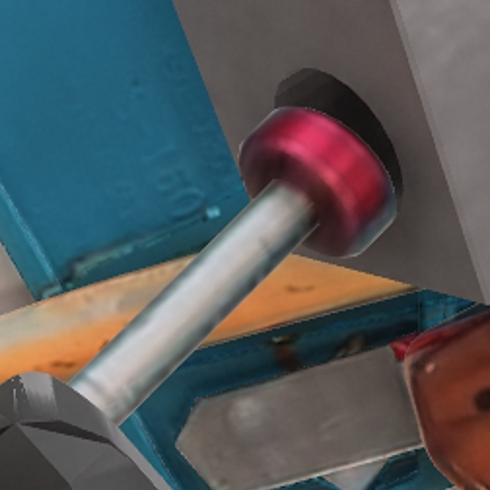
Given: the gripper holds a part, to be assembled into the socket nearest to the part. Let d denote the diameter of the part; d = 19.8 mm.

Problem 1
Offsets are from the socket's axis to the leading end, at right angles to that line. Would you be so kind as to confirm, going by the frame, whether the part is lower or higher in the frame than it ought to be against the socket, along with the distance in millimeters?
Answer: Lower, 1 mm

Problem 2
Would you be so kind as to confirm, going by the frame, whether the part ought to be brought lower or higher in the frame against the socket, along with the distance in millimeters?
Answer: Higher, 1 mm

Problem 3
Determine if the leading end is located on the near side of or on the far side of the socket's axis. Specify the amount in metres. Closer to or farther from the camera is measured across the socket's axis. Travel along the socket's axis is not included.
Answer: 0.004 m to the near side

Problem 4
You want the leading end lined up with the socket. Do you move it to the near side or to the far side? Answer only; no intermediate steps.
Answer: far side

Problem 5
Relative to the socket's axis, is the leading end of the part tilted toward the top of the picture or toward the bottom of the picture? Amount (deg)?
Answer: 11° up

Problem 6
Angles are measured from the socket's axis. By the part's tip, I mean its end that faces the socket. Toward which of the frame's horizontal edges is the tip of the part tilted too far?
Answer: Toward the top edge
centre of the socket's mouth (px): (335, 150)
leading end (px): (333, 164)
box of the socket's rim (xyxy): [274, 67, 403, 229]
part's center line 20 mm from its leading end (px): (225, 272)
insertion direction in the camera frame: [0.83, -0.52, 0.21]
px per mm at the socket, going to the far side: 4.2
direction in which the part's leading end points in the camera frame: [0.71, -0.68, 0.19]
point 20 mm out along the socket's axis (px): (212, 228)
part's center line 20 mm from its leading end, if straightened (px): (206, 245)
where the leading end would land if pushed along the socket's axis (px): (355, 150)
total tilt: 11°
